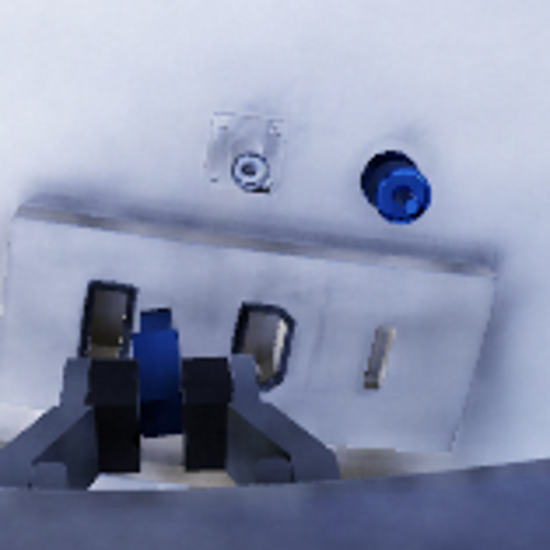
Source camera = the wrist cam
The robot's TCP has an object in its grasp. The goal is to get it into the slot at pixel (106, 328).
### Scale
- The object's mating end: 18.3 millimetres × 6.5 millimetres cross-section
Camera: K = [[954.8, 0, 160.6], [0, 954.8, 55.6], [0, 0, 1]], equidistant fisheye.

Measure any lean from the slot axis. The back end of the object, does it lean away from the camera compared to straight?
Yes

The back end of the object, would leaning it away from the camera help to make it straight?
No

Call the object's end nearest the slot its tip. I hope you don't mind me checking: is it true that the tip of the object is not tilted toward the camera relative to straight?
No

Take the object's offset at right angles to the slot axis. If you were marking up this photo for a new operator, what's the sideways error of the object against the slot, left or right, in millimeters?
Right, 12.6 mm

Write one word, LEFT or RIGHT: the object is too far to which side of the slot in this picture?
RIGHT

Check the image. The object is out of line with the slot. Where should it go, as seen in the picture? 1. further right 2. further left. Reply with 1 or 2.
2

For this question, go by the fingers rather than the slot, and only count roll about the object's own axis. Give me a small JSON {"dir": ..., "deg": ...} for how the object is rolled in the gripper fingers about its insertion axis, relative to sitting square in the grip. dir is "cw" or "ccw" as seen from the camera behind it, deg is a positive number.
{"dir": "ccw", "deg": 7}

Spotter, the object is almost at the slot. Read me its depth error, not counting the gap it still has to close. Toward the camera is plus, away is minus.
+3.7 mm

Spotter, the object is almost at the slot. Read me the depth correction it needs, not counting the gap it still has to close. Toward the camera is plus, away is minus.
-3.7 mm

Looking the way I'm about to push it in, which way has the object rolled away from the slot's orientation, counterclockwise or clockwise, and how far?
Counterclockwise, 16°.

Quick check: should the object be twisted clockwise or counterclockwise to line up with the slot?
clockwise

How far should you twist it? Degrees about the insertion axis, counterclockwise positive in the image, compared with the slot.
-16
